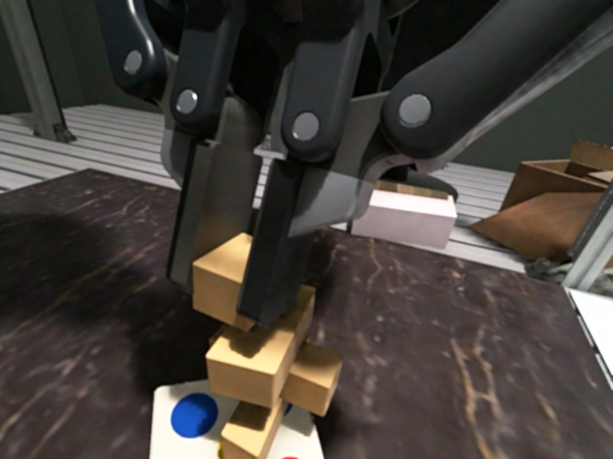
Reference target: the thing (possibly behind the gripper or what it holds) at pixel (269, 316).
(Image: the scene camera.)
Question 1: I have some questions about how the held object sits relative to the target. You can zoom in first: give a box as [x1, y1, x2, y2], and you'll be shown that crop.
[100, 170, 380, 450]
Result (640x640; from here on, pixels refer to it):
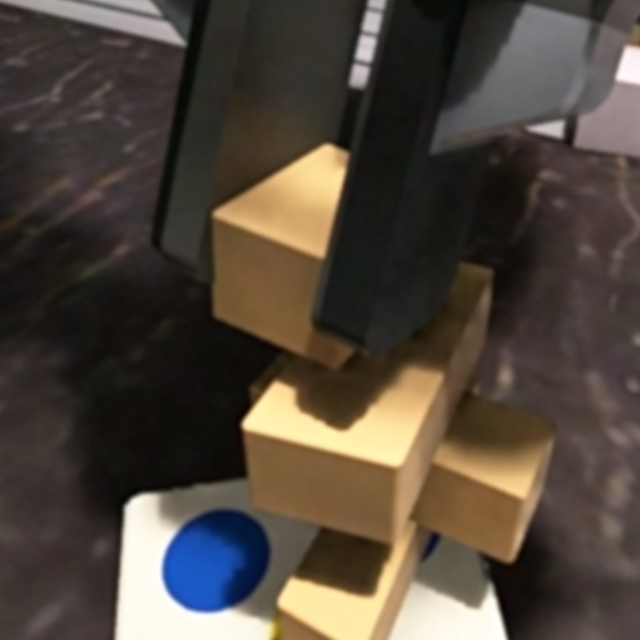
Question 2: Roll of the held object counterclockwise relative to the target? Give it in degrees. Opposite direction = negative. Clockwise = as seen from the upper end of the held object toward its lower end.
-4
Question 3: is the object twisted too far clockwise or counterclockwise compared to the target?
clockwise
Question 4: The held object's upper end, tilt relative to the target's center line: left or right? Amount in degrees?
3° right
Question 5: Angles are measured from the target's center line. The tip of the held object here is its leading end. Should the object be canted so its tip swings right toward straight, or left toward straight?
Right
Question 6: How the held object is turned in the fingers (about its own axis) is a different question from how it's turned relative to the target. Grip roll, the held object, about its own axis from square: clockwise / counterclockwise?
counterclockwise
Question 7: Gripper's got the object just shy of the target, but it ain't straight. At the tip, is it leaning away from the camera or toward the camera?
Toward
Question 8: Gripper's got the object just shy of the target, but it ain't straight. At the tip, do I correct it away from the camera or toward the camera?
Away
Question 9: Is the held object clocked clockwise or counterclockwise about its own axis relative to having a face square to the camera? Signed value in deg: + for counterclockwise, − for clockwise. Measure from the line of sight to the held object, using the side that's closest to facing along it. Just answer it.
-31
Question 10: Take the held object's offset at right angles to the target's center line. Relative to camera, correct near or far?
Near
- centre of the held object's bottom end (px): x=325, y=294
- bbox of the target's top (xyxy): [251, 243, 491, 460]
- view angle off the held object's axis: 50°
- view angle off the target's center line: 45°
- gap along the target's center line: 6 mm
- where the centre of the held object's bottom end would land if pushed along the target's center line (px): x=326, y=328
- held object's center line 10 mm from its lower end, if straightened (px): x=324, y=230
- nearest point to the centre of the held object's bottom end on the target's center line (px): x=388, y=301
